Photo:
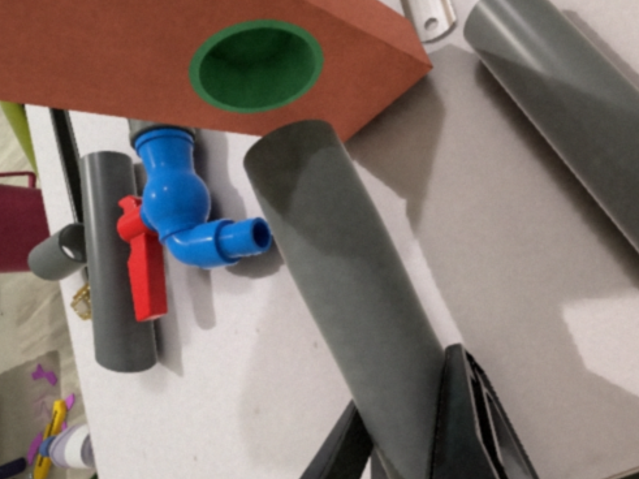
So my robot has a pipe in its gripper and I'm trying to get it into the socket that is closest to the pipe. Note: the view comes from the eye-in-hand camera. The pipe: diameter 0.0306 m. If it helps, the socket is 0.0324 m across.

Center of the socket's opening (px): (260, 73)
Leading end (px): (289, 148)
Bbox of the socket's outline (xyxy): [199, 28, 315, 108]
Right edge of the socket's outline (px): (315, 59)
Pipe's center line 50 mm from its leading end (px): (362, 297)
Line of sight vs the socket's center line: 51°
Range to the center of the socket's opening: 11.2 cm
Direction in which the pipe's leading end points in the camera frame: [-0.45, -0.86, 0.23]
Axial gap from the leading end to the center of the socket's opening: 17.3 mm
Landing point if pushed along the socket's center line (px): (275, 102)
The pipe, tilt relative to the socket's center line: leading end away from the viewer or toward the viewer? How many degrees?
Toward, 3°
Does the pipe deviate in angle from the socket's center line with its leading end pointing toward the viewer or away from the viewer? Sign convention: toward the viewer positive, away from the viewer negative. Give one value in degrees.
3
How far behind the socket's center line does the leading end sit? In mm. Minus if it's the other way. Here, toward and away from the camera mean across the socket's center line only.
15.5
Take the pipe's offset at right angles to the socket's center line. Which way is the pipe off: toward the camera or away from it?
Away from the camera, 15.5 mm.
